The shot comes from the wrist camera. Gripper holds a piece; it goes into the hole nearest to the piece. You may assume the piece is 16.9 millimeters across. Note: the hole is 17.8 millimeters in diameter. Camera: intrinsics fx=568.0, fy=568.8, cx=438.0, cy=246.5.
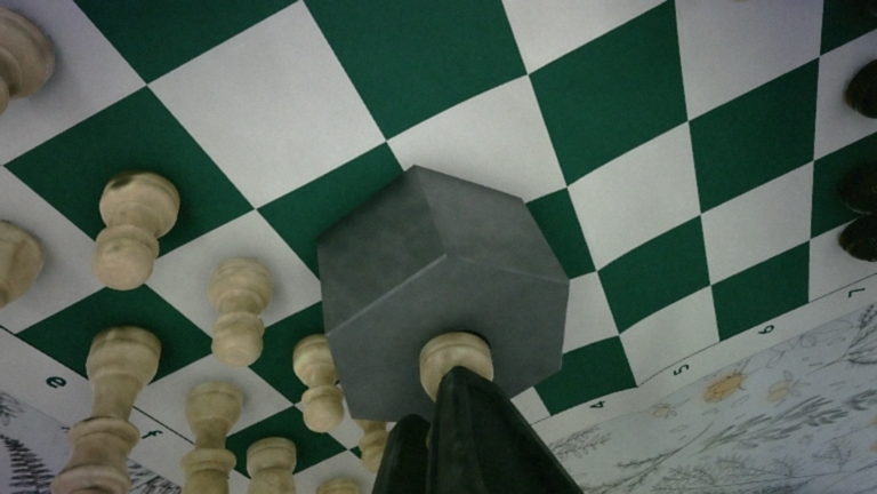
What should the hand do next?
Swing the piece's back end 8 deg to the right and 7 deg away from the viewer, pivoting on its leading end. Shift the piece 2.5 mm away from the viewer. Then slide it straight in.

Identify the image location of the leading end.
(455, 356)

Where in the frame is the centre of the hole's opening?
(455, 355)

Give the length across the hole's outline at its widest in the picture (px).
73

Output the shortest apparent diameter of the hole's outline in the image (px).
45

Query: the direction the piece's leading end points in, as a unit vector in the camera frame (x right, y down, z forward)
[-0.05, -0.57, 0.82]

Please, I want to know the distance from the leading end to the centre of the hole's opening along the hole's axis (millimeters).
2.2

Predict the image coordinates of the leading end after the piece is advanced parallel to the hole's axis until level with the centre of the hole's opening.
(452, 349)
